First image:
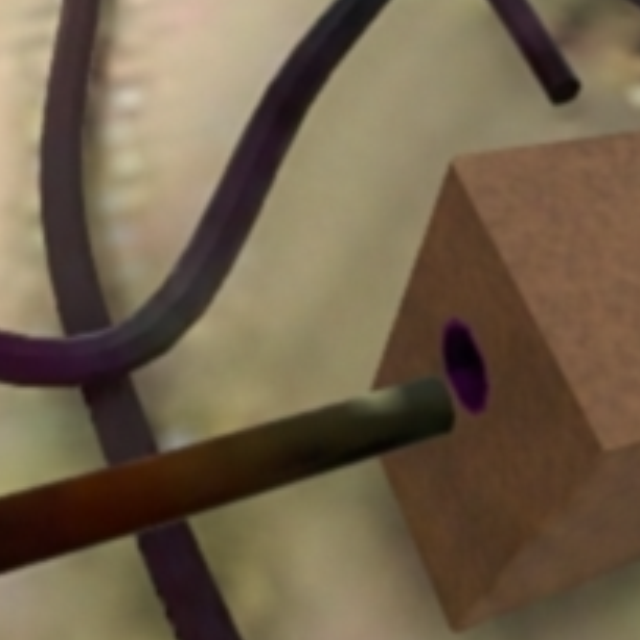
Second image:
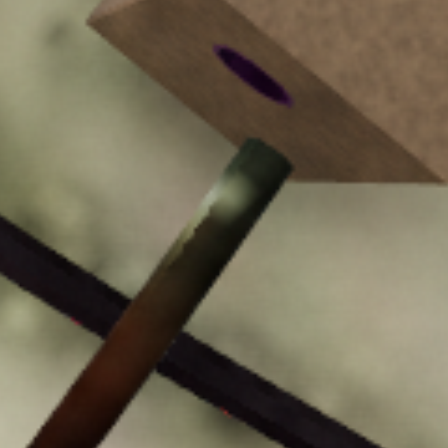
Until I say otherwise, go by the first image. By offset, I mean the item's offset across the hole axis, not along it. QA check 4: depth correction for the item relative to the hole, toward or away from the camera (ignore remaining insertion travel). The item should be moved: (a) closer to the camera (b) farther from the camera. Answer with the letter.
b
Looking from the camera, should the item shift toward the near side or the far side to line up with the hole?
Far side
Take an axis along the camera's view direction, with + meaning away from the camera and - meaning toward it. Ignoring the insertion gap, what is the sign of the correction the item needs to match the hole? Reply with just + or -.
+
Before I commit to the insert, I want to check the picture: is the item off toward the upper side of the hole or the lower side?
It's off toward the lower side in the picture.
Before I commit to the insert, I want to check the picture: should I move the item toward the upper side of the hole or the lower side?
Move it toward the upper side in the picture.
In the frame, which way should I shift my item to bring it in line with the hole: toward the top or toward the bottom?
top
